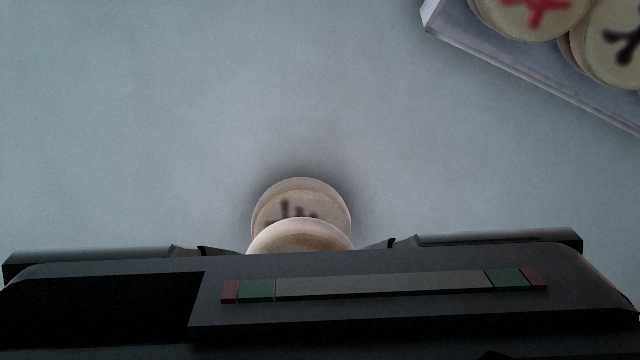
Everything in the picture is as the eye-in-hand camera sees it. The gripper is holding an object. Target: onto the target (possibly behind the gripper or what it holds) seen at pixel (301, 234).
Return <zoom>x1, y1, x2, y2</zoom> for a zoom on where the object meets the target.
<zoom>180, 90, 450, 360</zoom>
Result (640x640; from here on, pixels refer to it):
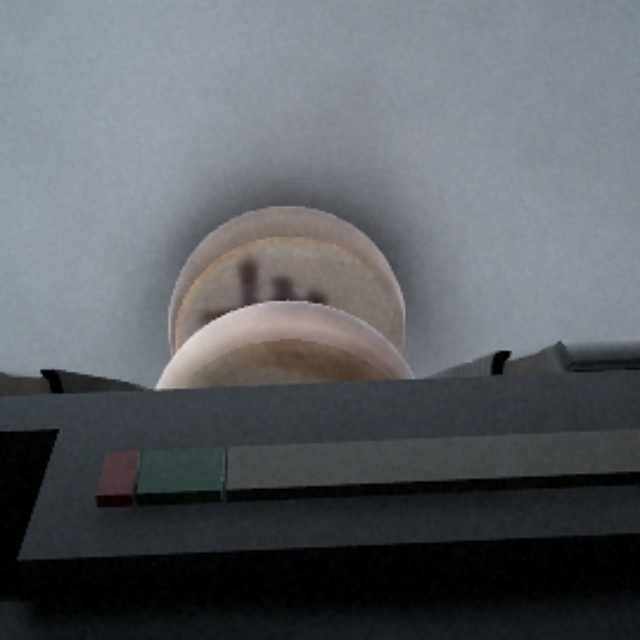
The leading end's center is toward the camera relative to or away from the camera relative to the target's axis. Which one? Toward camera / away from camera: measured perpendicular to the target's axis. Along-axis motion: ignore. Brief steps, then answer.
Leading end at (287, 421), target at (288, 343)
Gap along the axis ≈ 26.4 mm
Pushed straight on, it lands at (283, 311)
Its miss has a component of 32.3 px toward the camera
Scale that way ≈ 8.3 px/mm
Offset = 32.3 / 8.3 = 3.9 mm
Final answer: Toward
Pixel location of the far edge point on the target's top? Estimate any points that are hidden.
(292, 447)
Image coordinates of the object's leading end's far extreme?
(291, 541)
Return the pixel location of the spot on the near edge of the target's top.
(283, 234)
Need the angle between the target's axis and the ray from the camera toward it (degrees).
25°
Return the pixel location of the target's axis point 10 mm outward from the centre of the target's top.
(289, 383)
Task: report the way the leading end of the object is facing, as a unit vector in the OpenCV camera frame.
[-0.03, -0.33, 0.94]
